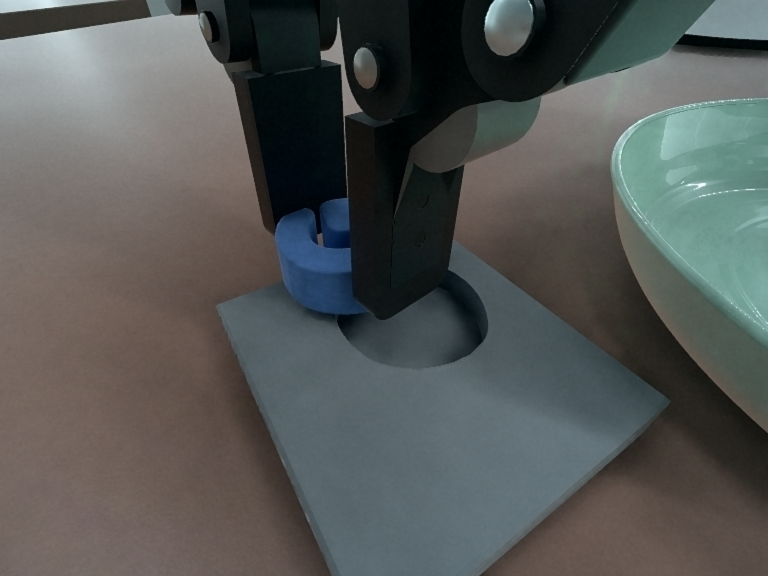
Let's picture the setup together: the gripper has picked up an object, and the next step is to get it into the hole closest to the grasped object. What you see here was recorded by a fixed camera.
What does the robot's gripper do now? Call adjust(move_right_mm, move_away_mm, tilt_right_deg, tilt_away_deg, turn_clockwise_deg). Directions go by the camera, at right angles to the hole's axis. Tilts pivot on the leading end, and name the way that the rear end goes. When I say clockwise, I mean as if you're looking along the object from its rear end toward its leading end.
adjust(14.9, -10.7, 0, -1, 0)
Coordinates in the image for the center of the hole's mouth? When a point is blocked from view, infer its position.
(408, 308)
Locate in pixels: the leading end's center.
(346, 272)
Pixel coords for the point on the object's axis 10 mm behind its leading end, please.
(343, 237)
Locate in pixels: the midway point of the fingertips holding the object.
(350, 255)
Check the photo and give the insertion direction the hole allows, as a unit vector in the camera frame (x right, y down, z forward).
[0.00, 0.75, 0.66]
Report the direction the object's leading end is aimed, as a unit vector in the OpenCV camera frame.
[-0.01, 0.76, 0.65]
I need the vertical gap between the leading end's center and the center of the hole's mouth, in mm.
2.4
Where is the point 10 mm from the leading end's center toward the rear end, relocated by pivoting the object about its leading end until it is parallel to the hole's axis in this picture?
(343, 238)
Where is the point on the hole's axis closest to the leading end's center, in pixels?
(409, 301)
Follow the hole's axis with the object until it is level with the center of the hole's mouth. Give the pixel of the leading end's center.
(346, 279)
